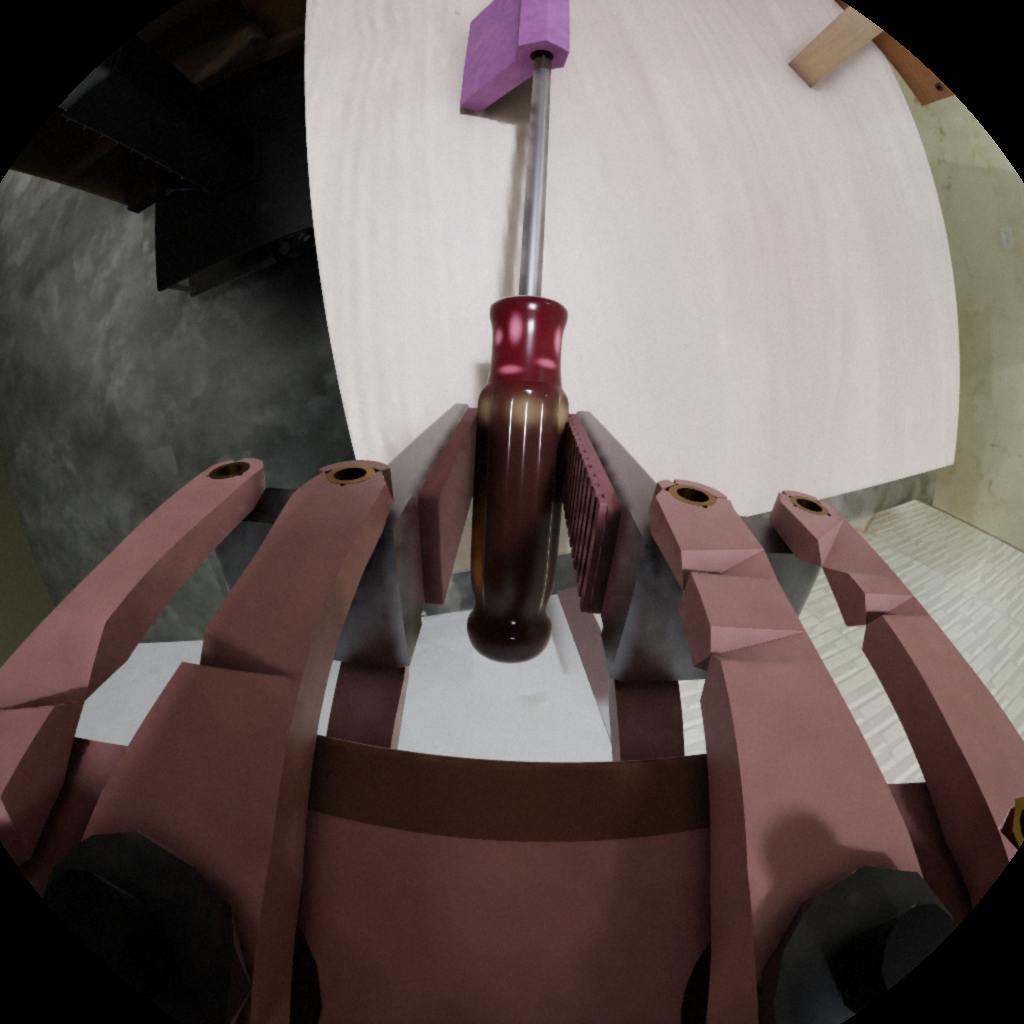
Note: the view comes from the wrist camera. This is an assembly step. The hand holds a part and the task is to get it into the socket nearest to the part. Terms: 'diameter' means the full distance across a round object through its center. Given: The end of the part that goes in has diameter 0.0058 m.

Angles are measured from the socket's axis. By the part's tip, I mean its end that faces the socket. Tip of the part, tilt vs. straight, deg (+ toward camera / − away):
-10.0°
